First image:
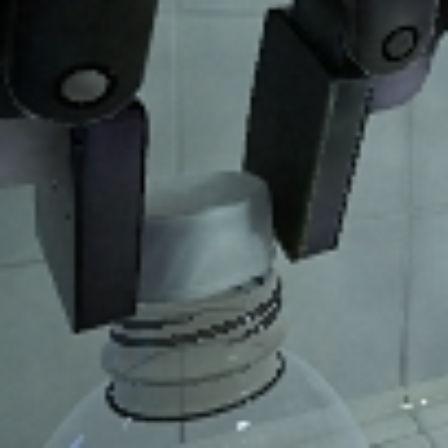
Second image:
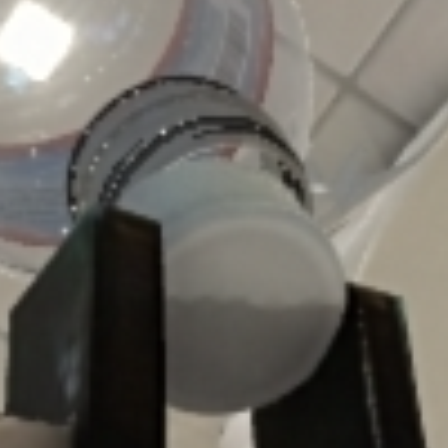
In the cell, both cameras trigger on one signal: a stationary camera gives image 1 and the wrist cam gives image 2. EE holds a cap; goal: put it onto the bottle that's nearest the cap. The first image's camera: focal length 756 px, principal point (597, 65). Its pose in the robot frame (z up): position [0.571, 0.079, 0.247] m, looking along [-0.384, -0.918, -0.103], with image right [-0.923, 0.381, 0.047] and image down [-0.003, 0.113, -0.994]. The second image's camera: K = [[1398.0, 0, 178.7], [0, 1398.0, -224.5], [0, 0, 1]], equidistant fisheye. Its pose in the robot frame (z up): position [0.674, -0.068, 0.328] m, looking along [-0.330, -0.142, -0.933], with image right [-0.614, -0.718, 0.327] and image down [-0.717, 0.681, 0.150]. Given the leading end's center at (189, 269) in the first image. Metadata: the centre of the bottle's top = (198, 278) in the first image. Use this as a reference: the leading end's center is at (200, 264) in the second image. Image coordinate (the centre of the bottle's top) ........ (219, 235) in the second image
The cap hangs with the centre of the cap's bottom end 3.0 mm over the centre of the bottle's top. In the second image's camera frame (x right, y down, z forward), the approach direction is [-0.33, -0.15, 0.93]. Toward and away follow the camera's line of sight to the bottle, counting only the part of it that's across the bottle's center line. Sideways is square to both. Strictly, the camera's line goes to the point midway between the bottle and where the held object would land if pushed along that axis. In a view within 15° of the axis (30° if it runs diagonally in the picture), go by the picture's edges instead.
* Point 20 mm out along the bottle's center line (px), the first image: (197, 160)
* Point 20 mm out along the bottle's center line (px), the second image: (289, 321)
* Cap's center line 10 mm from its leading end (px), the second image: (227, 305)
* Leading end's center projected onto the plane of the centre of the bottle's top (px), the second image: (190, 252)
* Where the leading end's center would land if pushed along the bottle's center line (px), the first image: (189, 287)
